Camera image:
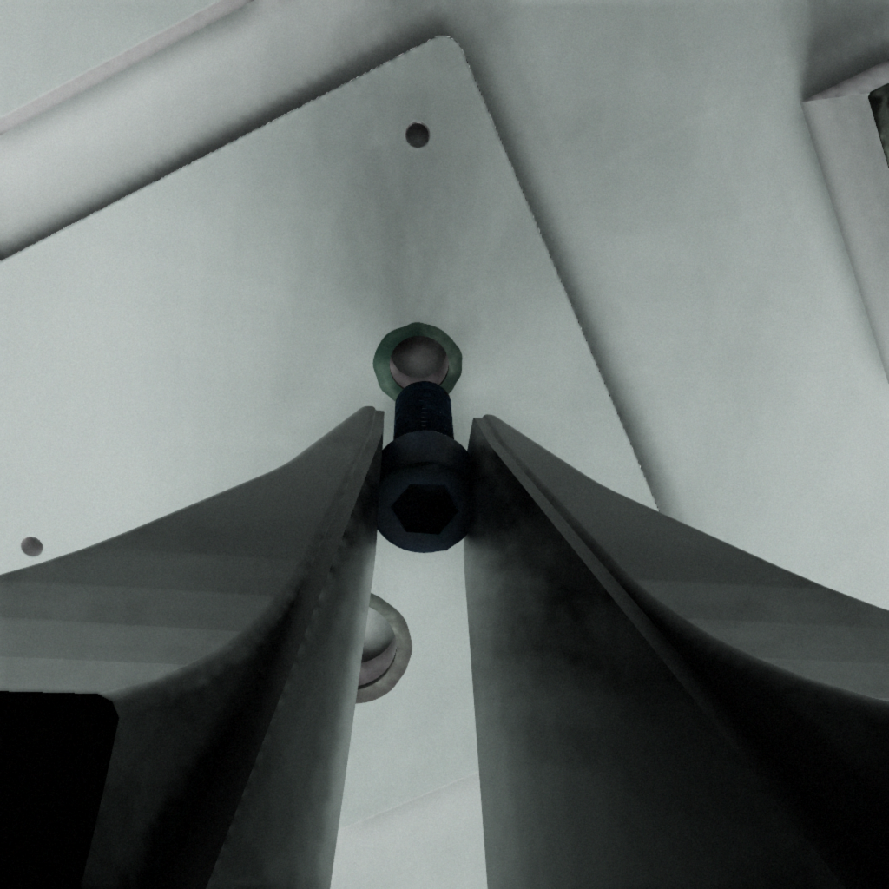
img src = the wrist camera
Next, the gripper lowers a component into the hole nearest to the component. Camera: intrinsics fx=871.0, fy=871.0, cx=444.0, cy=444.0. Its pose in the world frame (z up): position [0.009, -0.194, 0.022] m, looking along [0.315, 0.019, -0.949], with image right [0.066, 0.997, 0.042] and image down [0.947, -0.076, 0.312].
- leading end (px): (423, 405)
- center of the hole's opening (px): (419, 365)
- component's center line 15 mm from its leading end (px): (423, 454)
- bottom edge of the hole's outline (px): (419, 394)
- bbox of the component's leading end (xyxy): [395, 379, 451, 430]
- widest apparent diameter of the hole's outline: 60 px
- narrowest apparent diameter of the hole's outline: 58 px
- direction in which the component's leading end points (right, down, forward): [-0.03, -0.46, 0.89]
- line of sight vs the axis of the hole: 13.0°
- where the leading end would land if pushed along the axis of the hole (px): (422, 393)
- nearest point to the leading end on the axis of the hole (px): (419, 376)
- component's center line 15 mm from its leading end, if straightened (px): (425, 437)

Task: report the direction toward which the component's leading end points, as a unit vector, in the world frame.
[-0.16, 0.02, -0.99]

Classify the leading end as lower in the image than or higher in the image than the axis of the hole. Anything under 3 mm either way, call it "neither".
lower

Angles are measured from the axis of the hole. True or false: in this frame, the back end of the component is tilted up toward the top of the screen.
False

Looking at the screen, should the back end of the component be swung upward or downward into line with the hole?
upward

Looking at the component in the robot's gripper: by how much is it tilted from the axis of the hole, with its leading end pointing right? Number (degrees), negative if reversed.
0.8

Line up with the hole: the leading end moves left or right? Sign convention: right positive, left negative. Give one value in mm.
0

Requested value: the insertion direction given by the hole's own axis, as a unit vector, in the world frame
[0.00, 0.00, -1.00]

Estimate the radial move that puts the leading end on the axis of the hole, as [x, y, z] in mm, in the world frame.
[-4.4, -0.1, 0.0]
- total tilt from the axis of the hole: 9.4°
